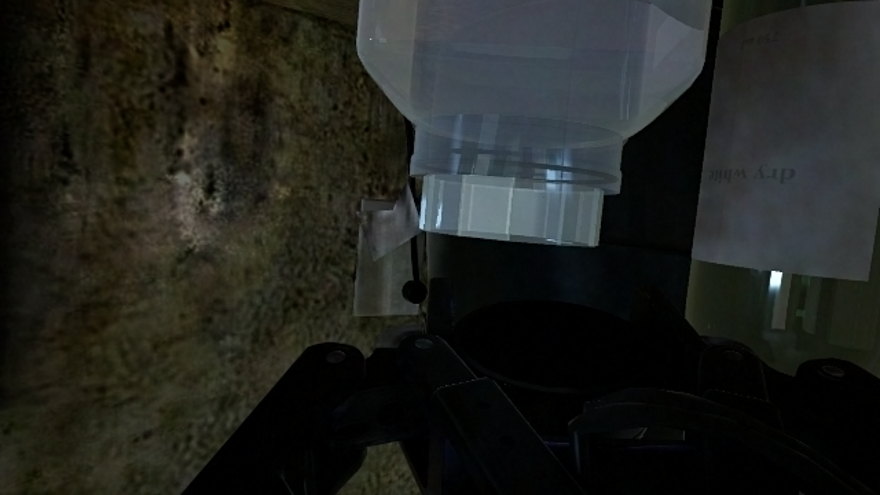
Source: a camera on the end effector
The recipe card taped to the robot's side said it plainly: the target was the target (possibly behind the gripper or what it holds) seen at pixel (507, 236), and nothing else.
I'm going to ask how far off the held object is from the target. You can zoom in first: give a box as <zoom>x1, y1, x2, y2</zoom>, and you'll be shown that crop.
<zoom>270, 5, 760, 495</zoom>
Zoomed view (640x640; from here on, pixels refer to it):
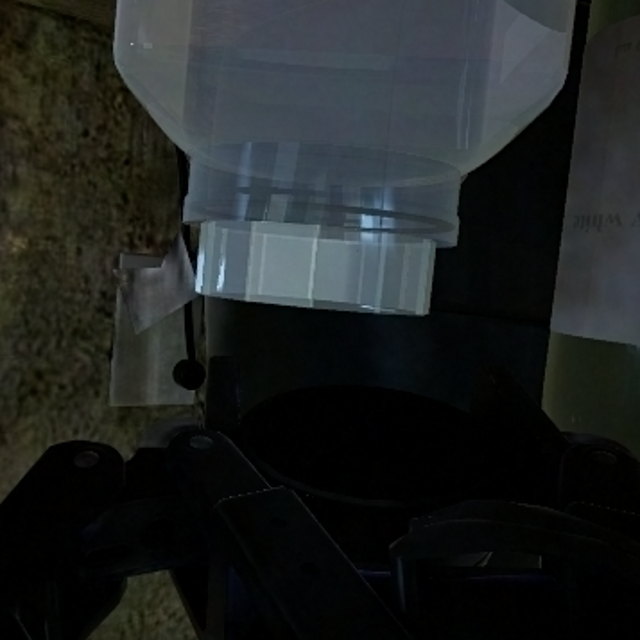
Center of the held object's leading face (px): (366, 435)
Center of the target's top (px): (309, 302)
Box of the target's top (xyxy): [196, 291, 429, 315]
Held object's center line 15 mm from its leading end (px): (362, 498)
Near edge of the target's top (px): (302, 307)
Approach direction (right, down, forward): [0.09, -0.99, -0.07]
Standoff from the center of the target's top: 26.6 mm
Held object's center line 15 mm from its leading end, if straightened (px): (359, 505)
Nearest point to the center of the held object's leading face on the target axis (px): (297, 426)
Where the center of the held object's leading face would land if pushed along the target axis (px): (380, 309)

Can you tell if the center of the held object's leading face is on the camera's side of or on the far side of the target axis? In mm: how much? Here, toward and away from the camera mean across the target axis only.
Hard to tell from this view: probably between 18.0 mm to the camera's side and 8.0 mm to the far side. A closer look or another angle would help.

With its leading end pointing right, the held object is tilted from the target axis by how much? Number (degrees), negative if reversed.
-2

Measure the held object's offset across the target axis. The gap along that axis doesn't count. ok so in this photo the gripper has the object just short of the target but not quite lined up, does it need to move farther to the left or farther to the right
farther to the left

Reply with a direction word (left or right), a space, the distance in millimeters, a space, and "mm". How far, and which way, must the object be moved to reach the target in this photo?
left 14.6 mm

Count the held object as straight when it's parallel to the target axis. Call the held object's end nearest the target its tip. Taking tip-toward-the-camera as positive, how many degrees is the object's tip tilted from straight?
14 degrees
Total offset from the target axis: 14.6 mm
